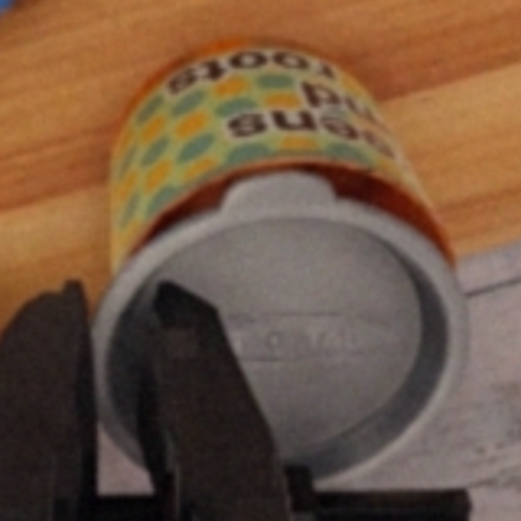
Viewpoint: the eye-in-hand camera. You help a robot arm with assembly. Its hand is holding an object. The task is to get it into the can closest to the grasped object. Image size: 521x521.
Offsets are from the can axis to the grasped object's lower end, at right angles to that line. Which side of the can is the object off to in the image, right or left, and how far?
Left, 4 mm
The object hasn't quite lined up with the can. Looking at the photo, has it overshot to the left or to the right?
It has overshot to the left.
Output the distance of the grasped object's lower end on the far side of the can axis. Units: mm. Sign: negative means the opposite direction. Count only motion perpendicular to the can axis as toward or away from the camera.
-1
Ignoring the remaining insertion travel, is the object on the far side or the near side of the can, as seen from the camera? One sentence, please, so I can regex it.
It is on the near side.
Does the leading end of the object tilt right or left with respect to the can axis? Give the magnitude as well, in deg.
0°
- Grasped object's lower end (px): (274,338)
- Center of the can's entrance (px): (287,307)
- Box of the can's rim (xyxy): [120, 163, 448, 432]
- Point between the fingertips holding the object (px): (117,341)
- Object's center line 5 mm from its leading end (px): (278,357)
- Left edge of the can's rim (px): (124,344)
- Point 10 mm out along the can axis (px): (296,343)
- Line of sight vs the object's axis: 40°
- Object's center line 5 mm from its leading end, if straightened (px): (278,357)
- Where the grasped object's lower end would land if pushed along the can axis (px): (267,305)
